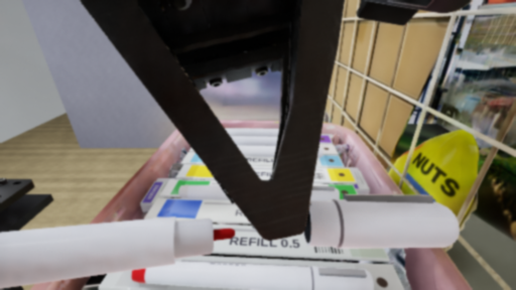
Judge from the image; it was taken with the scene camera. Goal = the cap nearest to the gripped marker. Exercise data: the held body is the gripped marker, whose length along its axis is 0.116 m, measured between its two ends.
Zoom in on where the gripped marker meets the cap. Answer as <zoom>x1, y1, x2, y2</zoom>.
<zoom>90, 30, 350, 290</zoom>
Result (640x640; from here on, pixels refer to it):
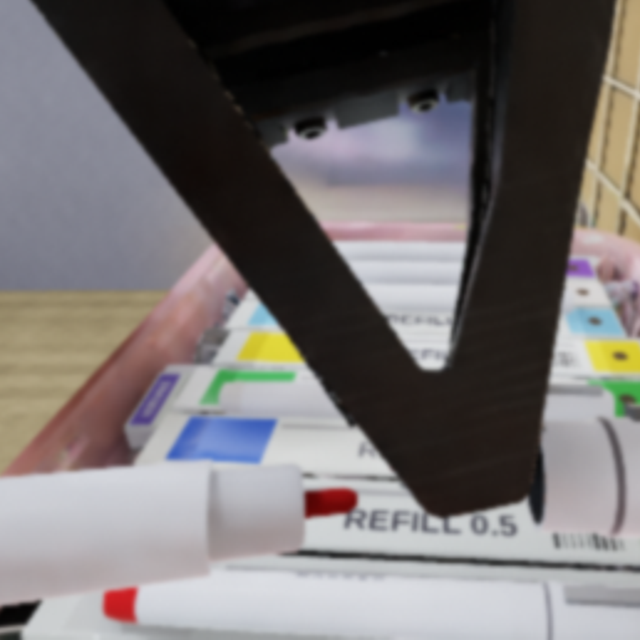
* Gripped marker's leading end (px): (358, 498)
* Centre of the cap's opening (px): (534, 474)
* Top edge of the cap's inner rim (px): (531, 427)
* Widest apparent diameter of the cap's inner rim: 99 px
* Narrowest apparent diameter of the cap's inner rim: 19 px
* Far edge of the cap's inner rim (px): (525, 475)
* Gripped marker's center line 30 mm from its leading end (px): (100, 528)
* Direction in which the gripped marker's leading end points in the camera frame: [0.96, -0.01, 0.27]
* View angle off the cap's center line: 78 degrees
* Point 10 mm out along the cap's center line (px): (453, 474)
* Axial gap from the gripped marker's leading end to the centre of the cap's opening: 22.0 mm
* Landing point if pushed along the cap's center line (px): (529, 500)
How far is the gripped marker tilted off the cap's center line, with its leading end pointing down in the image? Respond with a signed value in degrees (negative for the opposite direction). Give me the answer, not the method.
-6
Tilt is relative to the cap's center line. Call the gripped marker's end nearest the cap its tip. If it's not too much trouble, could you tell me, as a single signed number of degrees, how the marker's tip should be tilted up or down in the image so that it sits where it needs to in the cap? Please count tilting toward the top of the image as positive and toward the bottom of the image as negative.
-6°
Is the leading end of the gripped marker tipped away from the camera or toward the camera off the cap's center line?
Away
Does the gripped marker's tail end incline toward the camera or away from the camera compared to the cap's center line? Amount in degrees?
Toward, 14 degrees
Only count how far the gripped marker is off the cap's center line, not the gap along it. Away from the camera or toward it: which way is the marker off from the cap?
away
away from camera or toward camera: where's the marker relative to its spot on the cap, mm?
away from camera, 4.2 mm
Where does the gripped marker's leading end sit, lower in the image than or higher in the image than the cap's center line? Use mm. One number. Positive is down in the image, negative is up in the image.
+3.0
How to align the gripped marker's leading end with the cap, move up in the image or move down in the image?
Up
